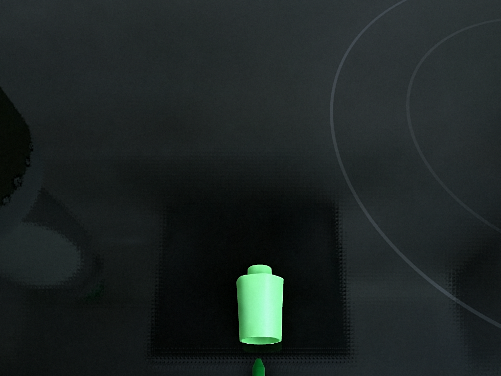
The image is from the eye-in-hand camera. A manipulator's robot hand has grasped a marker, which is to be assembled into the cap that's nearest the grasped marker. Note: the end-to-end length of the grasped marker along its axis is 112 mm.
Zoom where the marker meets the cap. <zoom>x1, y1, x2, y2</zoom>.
<zoom>210, 276, 310, 376</zoom>
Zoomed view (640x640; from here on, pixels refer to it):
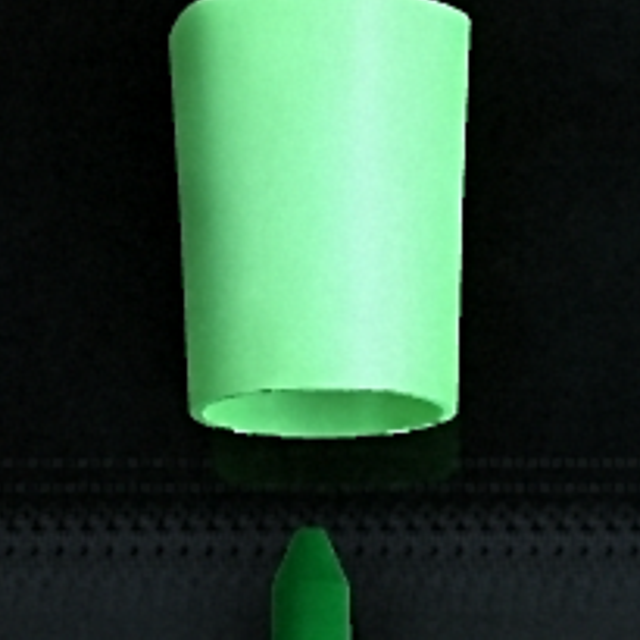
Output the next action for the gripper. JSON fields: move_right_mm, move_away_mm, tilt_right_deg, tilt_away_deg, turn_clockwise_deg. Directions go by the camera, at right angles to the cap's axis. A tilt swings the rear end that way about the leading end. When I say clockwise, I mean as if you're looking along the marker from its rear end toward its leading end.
{"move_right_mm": 0.8, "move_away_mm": 1.9, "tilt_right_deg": 0, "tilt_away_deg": 1, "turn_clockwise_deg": 0}
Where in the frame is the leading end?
x=310, y=529
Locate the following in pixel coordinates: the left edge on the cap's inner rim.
x=201, y=414
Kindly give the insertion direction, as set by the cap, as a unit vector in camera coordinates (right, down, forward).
[0.00, -0.87, 0.50]
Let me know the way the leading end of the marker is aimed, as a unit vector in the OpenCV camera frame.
[0.00, -0.86, 0.51]
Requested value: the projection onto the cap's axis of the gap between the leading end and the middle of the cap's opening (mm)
6.6 mm
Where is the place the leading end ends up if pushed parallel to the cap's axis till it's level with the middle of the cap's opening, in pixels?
x=309, y=407
